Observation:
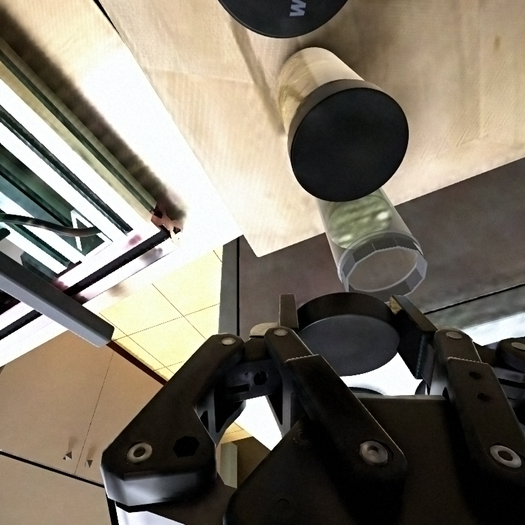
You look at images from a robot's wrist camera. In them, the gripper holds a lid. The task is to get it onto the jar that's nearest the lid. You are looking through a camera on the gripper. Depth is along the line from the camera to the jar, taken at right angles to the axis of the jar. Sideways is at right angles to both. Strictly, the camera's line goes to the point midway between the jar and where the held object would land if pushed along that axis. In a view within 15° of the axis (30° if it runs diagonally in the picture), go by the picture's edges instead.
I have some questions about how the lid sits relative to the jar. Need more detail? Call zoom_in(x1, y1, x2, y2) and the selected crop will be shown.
zoom_in(190, 160, 500, 470)
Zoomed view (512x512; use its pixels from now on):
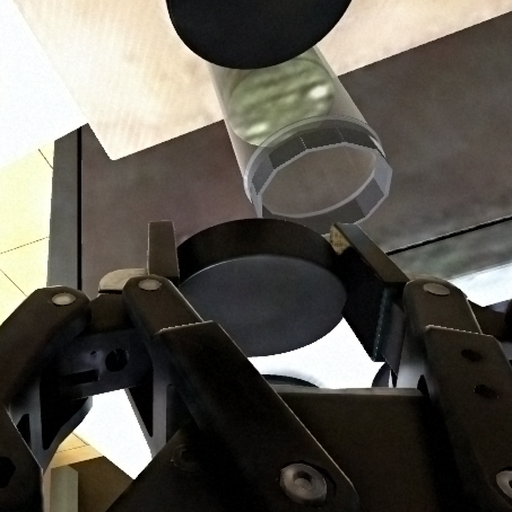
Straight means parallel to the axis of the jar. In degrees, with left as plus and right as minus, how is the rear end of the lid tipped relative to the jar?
+5°
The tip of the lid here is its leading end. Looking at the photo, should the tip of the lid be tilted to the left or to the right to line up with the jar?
To the left.
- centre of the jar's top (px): (323, 194)
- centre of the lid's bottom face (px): (249, 275)
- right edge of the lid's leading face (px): (336, 255)
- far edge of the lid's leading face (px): (270, 320)
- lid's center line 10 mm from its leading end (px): (253, 304)
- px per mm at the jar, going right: 3.2
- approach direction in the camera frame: [-0.05, -0.66, 0.75]
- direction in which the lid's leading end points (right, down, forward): [0.04, -0.67, 0.74]
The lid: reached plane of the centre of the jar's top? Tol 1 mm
no
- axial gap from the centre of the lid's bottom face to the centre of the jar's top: 27 mm
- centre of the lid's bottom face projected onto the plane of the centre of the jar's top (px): (230, 210)
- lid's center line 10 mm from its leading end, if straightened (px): (257, 304)
